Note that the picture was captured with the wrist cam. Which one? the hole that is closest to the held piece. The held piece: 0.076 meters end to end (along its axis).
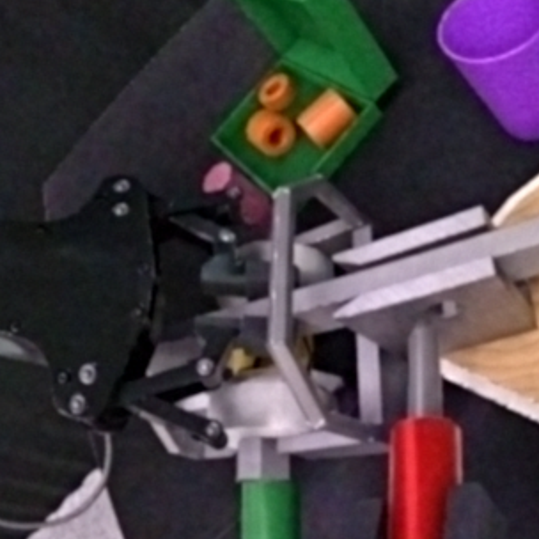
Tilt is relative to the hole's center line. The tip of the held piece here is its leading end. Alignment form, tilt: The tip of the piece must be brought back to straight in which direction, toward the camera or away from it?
The tip must be brought back 11.8° toward the camera.

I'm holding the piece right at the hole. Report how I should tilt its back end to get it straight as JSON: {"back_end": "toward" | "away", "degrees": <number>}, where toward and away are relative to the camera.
{"back_end": "away", "degrees": 11.8}

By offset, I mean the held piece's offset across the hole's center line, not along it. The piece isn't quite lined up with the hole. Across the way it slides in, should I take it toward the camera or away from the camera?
away

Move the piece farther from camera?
Yes

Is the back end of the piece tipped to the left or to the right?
left

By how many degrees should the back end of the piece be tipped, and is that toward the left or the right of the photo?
3.6°, toward the right.

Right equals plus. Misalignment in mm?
-6.4 mm

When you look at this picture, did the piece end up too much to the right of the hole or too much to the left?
left

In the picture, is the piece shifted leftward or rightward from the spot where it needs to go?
It's shifted leftward.
